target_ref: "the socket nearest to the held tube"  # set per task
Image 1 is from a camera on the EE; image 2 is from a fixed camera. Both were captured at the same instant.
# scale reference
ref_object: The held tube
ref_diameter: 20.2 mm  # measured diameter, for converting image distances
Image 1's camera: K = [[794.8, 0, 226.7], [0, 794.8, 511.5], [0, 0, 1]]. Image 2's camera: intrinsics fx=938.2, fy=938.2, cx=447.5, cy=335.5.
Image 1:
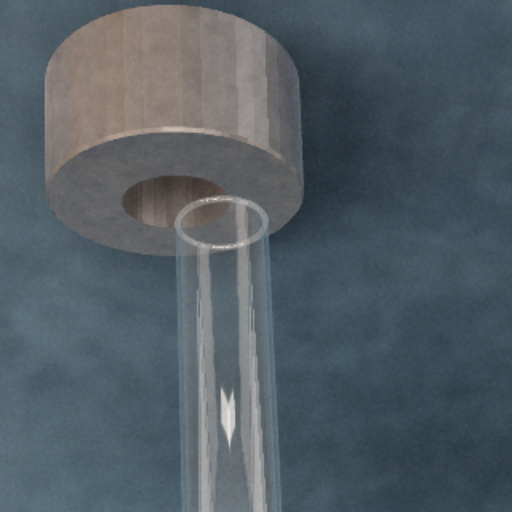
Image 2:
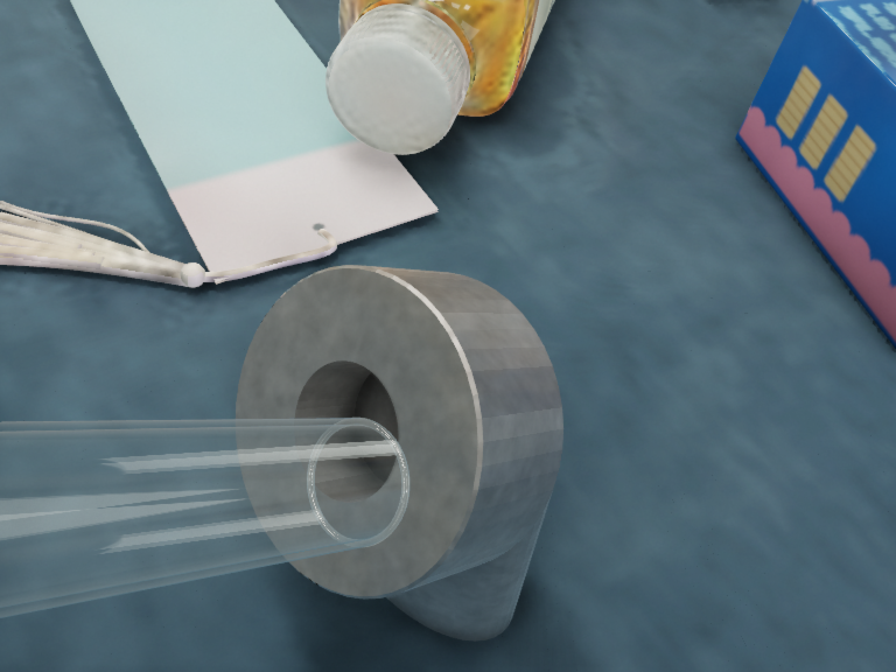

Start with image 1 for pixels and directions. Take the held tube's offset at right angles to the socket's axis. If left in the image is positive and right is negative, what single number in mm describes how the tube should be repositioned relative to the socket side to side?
+9.7 mm

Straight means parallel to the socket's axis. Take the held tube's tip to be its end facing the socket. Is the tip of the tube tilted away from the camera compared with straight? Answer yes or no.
yes

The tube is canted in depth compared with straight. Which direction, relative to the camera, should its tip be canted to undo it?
Toward the camera

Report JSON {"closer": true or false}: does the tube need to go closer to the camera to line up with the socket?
{"closer": true}

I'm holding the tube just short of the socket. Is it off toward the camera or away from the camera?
It's off away from the camera.
